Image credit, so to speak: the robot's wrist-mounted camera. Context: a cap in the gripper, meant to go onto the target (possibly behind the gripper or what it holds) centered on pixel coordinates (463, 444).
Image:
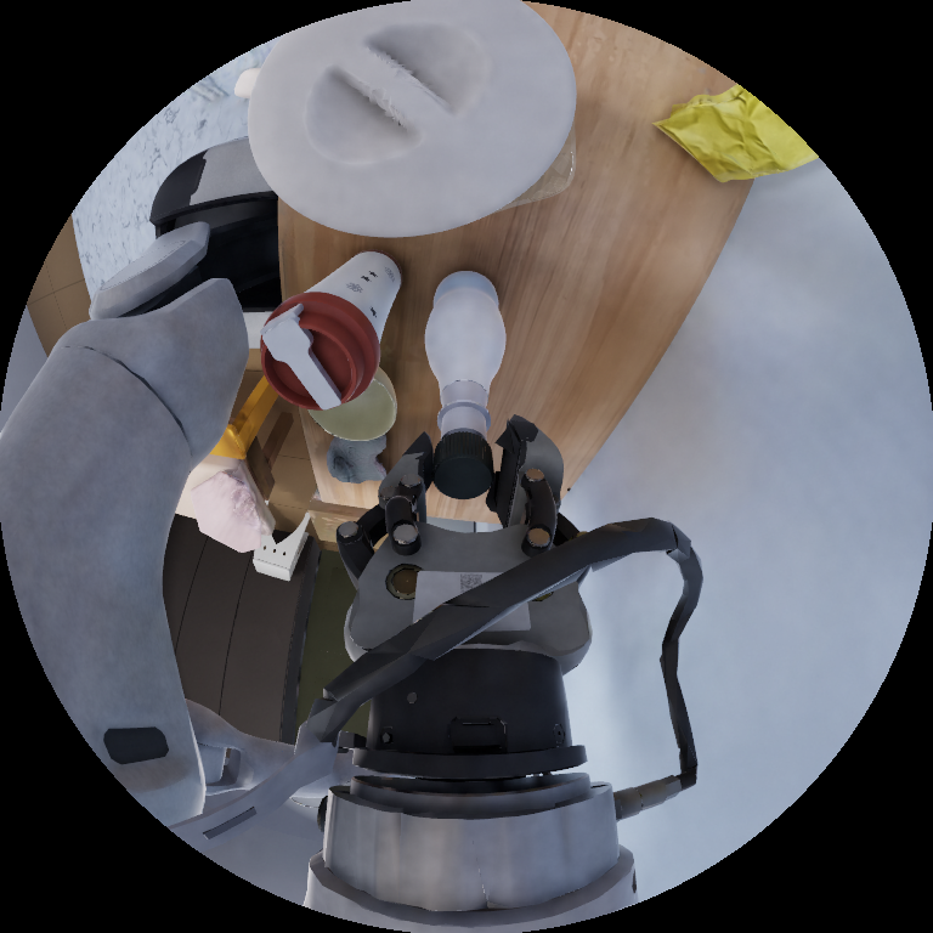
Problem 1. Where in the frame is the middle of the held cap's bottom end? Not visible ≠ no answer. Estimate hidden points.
(463, 455)
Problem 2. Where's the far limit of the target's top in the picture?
(463, 459)
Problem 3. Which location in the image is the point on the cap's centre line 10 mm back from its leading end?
(463, 467)
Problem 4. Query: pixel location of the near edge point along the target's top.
(463, 427)
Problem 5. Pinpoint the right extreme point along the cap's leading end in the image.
(492, 455)
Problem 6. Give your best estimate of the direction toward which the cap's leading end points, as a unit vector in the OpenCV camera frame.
[0.00, -0.66, 0.75]
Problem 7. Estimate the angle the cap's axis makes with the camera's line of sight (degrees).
39
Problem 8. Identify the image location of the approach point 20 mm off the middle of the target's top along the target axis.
(463, 473)
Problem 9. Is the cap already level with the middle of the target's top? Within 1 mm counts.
No
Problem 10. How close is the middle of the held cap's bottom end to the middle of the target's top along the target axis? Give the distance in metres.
0.0080 m
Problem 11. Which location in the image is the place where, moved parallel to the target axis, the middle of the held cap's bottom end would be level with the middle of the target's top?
(463, 444)
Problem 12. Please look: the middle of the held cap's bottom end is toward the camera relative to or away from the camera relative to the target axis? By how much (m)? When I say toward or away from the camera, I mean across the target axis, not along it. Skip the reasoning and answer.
0.0003 m toward
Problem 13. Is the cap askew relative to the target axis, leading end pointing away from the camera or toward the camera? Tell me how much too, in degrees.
10° away
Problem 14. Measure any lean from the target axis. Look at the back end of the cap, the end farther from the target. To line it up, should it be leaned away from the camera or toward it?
Away
